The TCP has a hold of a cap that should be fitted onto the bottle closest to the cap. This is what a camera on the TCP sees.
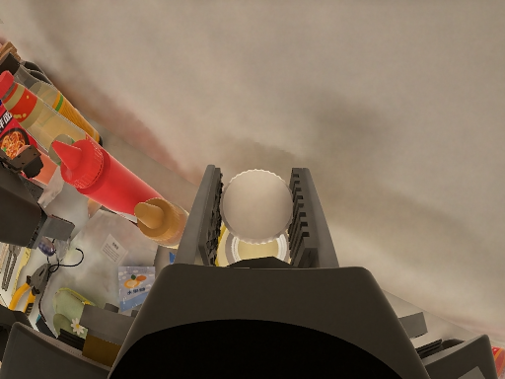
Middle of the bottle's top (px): (259, 247)
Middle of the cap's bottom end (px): (256, 211)
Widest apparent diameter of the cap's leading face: 67 px
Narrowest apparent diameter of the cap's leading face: 65 px
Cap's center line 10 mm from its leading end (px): (257, 206)
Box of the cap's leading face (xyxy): [223, 179, 289, 244]
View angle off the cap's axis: 10 deg
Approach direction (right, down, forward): [-0.03, 0.31, 0.95]
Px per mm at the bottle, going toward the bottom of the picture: 2.2
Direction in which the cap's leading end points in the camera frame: [-0.02, 0.27, 0.96]
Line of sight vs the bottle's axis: 5 deg

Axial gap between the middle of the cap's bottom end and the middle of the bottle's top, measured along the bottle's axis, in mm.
Unclear when looking along the axis: probably 0 to 10 mm. A look from the side would settle it.
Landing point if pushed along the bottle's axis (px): (255, 213)

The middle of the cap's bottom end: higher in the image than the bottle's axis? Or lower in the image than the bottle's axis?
Higher
